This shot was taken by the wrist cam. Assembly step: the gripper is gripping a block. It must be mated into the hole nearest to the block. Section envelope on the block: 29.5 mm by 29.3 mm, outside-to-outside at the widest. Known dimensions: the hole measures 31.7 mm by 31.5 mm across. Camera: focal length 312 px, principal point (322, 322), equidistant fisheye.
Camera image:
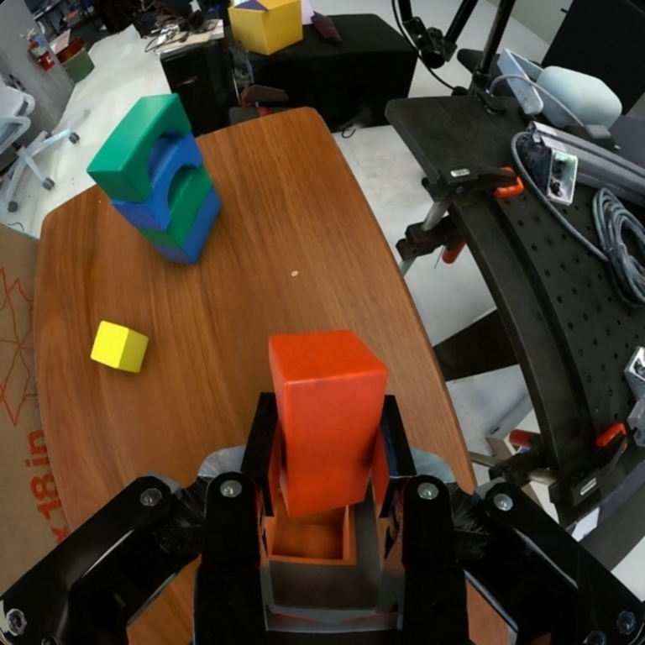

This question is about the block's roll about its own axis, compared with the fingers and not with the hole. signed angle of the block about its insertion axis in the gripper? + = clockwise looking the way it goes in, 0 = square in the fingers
-16.7°
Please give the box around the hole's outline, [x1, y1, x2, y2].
[261, 491, 349, 559]
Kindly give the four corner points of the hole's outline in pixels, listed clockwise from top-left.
(274, 491), (348, 496), (349, 559), (261, 553)
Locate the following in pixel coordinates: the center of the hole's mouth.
(308, 524)
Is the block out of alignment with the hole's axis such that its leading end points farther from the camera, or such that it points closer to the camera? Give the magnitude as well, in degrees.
Farther, 1.3°
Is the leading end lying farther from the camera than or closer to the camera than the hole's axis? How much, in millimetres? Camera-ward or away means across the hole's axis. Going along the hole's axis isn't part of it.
Farther, 14 mm
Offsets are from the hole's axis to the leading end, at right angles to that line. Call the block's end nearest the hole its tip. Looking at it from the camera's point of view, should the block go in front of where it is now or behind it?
front
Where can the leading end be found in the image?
(317, 483)
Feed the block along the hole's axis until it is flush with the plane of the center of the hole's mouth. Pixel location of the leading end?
(316, 498)
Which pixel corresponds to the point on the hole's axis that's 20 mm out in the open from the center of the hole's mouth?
(309, 494)
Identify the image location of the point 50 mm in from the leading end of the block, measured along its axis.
(321, 379)
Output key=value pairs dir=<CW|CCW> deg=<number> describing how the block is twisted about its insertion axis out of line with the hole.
dir=CCW deg=18.9
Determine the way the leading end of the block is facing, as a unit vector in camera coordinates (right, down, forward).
[-0.04, 0.93, 0.36]
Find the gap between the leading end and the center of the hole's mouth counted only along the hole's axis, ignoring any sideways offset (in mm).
10 mm
